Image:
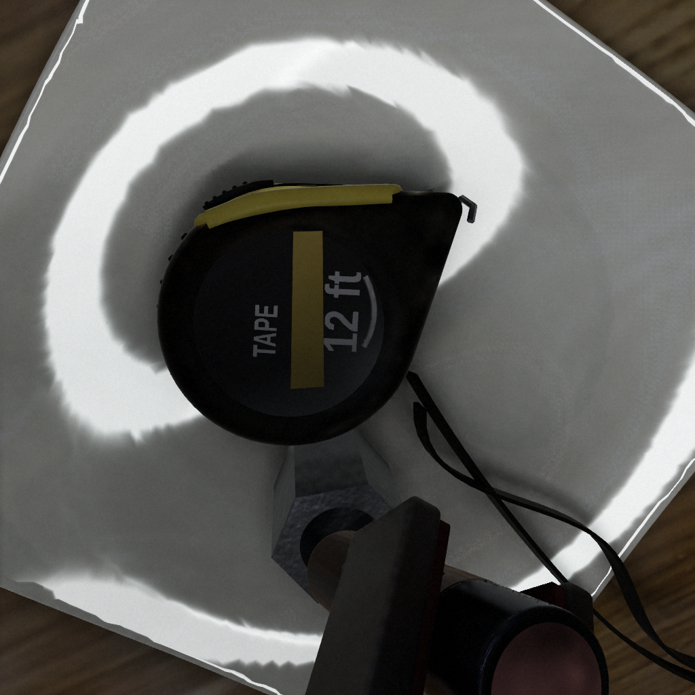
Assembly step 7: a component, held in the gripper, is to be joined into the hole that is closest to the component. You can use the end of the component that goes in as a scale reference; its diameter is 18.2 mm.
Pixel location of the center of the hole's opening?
(342, 545)
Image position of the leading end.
(343, 569)
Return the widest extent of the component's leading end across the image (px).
82 px
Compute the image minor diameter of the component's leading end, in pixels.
73 px
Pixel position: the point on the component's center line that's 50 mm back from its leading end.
(442, 628)
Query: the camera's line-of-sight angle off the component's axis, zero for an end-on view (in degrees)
21°
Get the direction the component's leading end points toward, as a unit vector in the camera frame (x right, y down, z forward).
[-0.32, 0.14, 0.94]
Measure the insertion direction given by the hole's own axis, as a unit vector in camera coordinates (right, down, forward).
[-0.09, -0.26, 0.96]
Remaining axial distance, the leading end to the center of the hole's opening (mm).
11 mm
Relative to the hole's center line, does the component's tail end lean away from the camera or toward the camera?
toward
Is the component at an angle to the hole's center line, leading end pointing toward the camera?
no
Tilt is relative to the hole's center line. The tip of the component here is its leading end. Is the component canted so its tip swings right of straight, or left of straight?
Left
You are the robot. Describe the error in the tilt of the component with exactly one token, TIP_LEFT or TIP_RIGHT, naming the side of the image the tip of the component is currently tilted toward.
TIP_LEFT
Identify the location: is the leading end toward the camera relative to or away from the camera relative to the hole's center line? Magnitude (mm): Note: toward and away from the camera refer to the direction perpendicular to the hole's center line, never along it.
toward, 1 mm
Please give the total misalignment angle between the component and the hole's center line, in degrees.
27°
